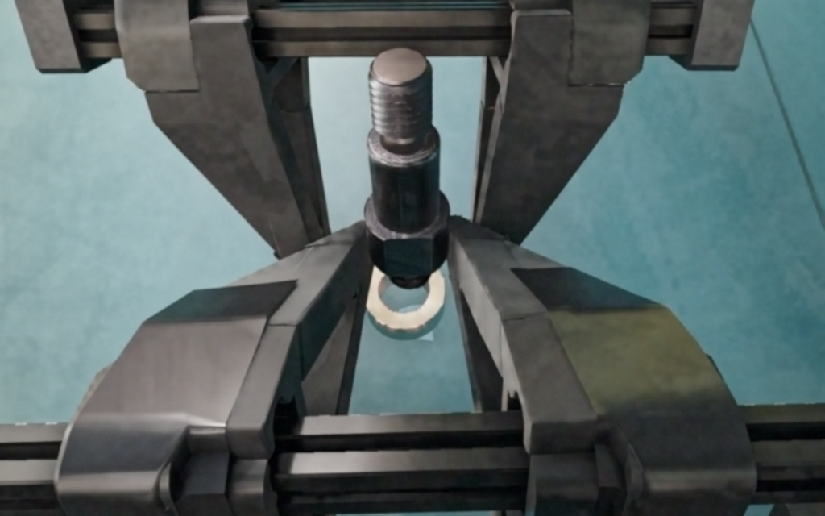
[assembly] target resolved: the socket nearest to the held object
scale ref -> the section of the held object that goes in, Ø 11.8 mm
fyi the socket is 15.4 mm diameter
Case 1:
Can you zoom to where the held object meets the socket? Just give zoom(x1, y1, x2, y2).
zoom(310, 150, 590, 430)
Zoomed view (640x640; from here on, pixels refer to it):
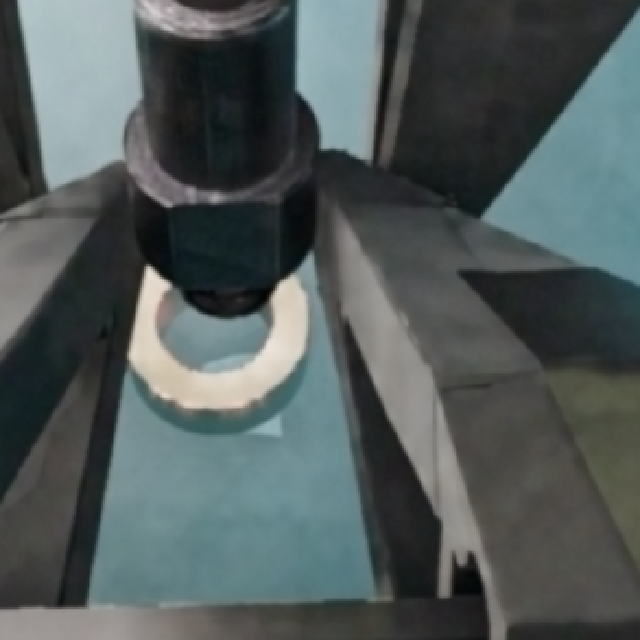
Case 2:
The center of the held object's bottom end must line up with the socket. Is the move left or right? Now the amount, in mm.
1.9 mm left
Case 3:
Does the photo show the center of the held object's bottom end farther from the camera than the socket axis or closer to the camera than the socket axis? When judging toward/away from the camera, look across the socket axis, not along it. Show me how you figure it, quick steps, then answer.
Leading end at (226, 283), socket at (214, 319)
Gap along the axis ≈ 21.7 mm
Pushed straight in, it lands at (233, 356)
Its miss has a component of 38.6 px closer to the camera
Scale that way ≈ 7.04 px/mm
Offset = 38.6 / 7.04 = 5.5 mm
=> closer
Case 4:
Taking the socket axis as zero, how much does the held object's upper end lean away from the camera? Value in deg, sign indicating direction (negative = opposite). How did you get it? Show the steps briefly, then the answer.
If it were straight, the held object would be seen about 26° from end-on
It's seen about 34° from end-on
Its upper end leans 34 - 26 = 8° farther from the camera, so its leading end points closer to the camera
=> +8
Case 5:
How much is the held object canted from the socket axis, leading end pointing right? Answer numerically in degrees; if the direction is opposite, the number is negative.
-1
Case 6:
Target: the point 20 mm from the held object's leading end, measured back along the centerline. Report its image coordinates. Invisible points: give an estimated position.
(221, 175)
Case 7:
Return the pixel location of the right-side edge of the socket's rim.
(273, 313)
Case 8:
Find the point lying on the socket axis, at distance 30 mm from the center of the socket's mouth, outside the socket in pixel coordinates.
(202, 209)
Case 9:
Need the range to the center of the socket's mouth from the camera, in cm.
18.8 cm
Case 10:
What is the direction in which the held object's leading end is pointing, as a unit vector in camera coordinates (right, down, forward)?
[0.02, 0.58, 0.81]
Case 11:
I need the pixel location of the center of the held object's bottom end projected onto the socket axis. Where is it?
(206, 243)
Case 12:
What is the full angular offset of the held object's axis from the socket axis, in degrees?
8
